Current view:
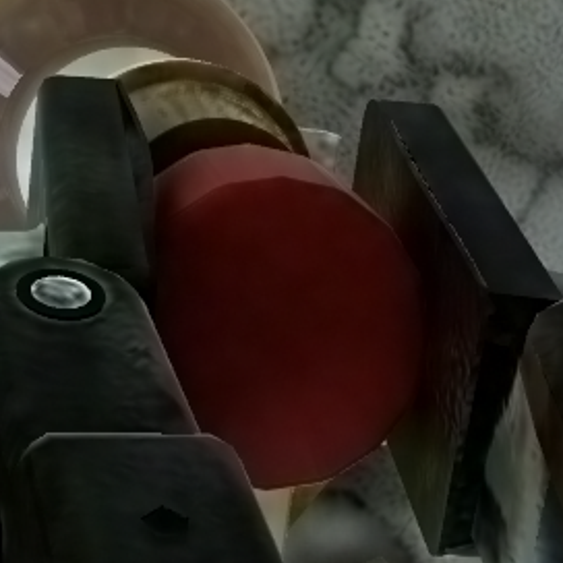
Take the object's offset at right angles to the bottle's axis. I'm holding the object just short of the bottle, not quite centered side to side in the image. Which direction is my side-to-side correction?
Leftward.
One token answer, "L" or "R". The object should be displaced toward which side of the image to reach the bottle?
L
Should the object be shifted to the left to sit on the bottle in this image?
Yes
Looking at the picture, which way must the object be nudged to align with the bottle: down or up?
Up
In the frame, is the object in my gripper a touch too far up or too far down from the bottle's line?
down
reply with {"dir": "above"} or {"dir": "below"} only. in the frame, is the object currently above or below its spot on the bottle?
{"dir": "below"}
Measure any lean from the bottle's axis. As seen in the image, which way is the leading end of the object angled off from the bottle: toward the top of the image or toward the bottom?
top
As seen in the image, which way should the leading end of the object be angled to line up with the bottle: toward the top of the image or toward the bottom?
bottom
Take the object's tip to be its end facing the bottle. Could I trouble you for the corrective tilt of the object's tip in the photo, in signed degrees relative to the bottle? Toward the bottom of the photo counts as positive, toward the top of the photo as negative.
+6°
